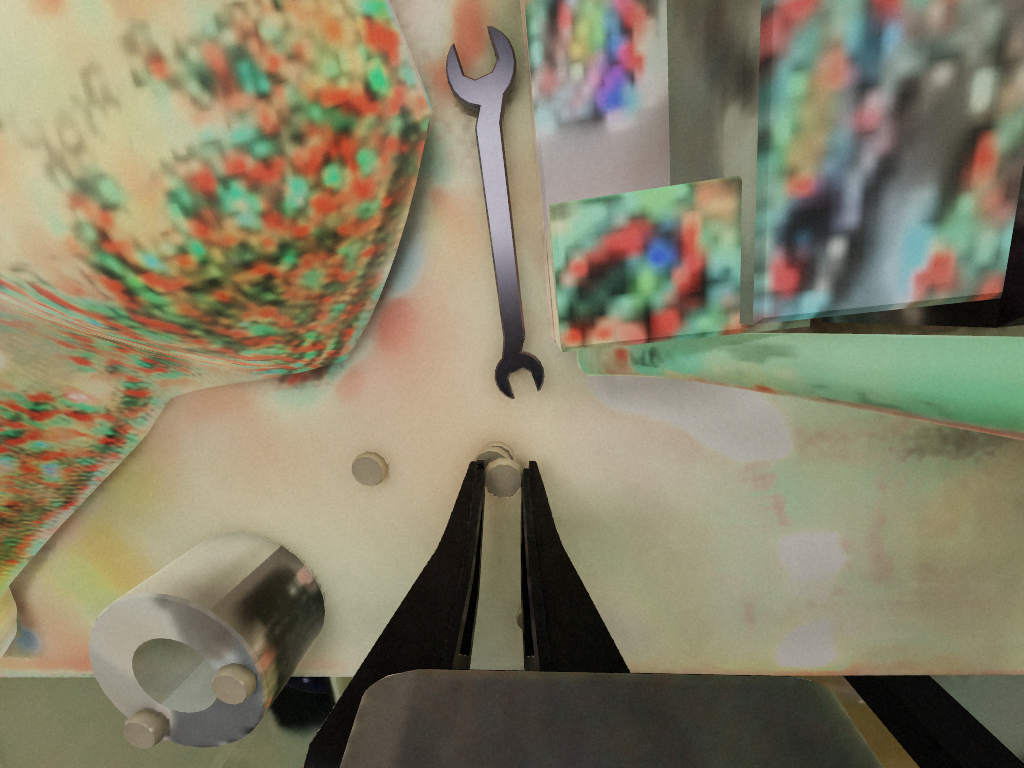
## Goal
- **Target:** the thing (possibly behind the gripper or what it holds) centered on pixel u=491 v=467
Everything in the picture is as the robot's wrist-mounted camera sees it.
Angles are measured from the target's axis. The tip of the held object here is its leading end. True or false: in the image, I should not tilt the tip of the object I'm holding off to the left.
True

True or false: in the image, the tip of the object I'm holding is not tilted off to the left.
False

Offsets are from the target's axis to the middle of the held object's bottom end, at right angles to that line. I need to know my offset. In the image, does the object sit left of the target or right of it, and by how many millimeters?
Right of it, 6 mm
